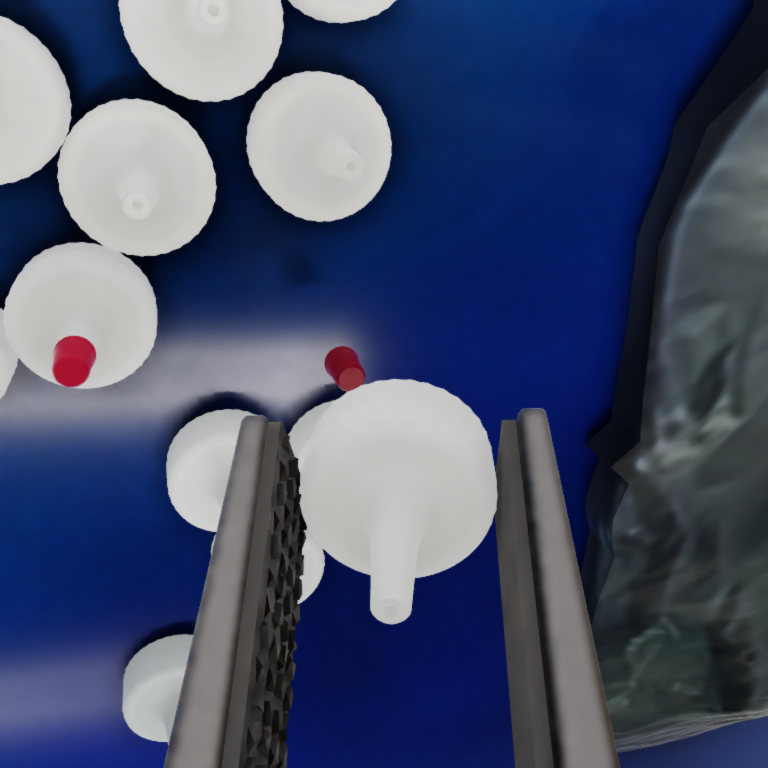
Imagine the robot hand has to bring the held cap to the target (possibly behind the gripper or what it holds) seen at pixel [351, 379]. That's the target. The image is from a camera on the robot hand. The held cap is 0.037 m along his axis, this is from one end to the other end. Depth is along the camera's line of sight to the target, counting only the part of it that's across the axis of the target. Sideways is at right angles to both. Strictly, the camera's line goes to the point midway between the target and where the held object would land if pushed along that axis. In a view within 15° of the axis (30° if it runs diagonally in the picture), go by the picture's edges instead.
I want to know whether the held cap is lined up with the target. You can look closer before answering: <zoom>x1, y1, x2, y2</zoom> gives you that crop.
<zoom>210, 280, 500, 570</zoom>
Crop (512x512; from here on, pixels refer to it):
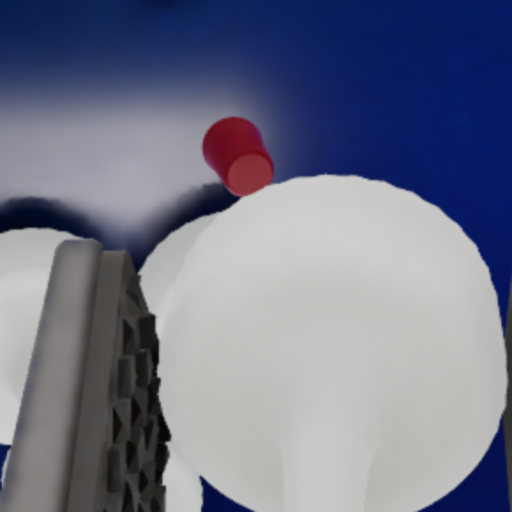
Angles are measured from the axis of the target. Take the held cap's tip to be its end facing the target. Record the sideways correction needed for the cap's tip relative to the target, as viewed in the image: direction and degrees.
Left, 17°
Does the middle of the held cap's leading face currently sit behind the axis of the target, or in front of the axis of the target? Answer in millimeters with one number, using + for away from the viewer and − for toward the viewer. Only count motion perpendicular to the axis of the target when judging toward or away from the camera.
0
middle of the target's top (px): (249, 175)
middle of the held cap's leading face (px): (334, 319)
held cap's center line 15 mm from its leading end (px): (329, 407)
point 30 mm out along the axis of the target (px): (318, 290)
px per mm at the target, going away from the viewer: 6.9
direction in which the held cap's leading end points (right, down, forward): [0.05, -0.43, 0.90]
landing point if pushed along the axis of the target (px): (247, 173)
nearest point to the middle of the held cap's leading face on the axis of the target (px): (337, 321)
